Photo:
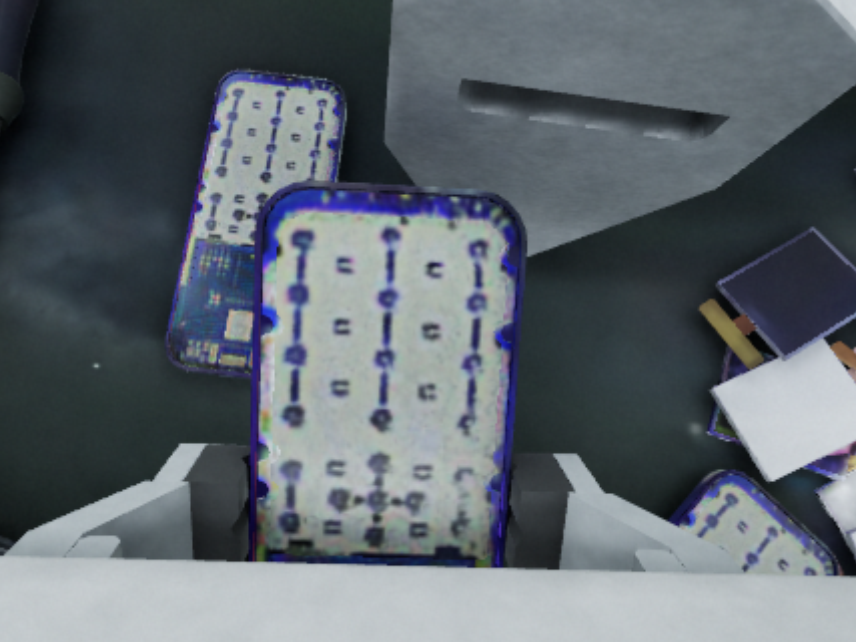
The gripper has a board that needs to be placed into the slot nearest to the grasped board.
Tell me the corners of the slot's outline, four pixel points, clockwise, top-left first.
(461, 78), (731, 116), (701, 143), (453, 108)
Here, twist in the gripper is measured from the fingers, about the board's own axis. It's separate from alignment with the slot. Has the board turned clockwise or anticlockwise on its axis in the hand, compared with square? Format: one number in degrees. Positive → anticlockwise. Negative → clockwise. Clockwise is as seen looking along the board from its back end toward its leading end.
-1
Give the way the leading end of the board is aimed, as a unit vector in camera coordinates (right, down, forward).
[0.05, -0.99, -0.12]
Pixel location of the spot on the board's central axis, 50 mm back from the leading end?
(381, 450)
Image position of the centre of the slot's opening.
(586, 112)
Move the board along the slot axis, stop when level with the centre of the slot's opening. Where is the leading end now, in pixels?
(406, 89)
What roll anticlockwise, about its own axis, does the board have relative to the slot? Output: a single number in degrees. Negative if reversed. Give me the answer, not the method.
-1
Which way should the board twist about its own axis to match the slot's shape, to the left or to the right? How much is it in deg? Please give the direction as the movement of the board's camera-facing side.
Left, 1°
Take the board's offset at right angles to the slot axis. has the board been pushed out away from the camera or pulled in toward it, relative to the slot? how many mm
pulled in toward the camera, 5.1 mm
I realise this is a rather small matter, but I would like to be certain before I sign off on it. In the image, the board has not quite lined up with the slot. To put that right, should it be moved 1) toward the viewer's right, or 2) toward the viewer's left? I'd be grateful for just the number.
1
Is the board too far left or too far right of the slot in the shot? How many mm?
Left, 34.3 mm
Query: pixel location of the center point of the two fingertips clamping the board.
(379, 477)
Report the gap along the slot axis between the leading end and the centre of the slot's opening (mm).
20.4 mm
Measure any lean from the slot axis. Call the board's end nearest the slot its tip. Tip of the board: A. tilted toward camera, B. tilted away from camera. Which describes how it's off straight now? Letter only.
A
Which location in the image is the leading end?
(393, 186)
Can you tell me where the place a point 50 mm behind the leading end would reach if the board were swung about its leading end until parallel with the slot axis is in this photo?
(355, 466)
